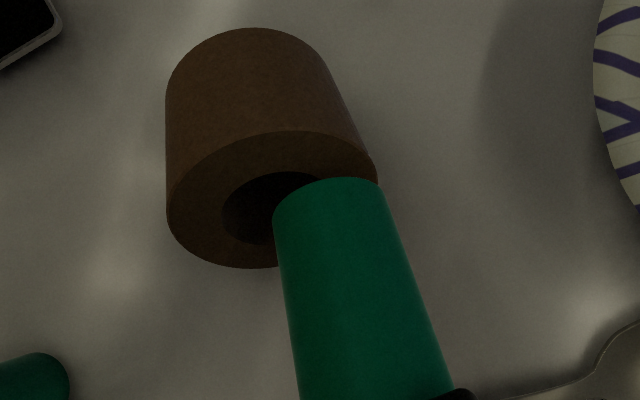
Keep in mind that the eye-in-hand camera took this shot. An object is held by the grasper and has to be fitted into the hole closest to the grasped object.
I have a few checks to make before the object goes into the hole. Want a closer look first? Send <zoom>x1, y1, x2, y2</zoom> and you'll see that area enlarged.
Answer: <zoom>160, 30, 530, 400</zoom>
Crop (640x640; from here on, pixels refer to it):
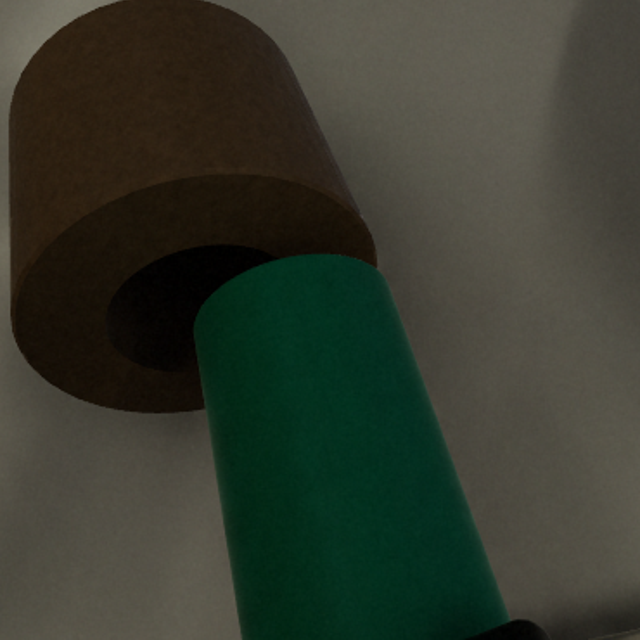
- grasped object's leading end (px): (292, 315)
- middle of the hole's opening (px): (205, 314)
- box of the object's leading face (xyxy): [193, 251, 389, 367]
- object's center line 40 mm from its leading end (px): (370, 616)
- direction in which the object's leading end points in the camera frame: [-0.20, -0.80, 0.56]
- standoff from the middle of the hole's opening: 6.8 mm
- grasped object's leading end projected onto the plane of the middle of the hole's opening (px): (280, 280)

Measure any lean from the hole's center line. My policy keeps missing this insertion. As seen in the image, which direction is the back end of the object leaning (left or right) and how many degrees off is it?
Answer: Left, 3 degrees

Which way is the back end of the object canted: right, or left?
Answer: It's canted left.

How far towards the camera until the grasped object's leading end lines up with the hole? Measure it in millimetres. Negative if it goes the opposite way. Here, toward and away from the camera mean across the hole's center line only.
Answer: -2.8

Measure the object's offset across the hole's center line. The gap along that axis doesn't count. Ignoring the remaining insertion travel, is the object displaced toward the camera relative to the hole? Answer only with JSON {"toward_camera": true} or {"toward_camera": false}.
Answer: {"toward_camera": true}

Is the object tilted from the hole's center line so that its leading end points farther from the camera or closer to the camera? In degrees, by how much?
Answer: closer, 4 degrees

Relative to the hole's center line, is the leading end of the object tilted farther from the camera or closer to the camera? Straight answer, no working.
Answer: closer
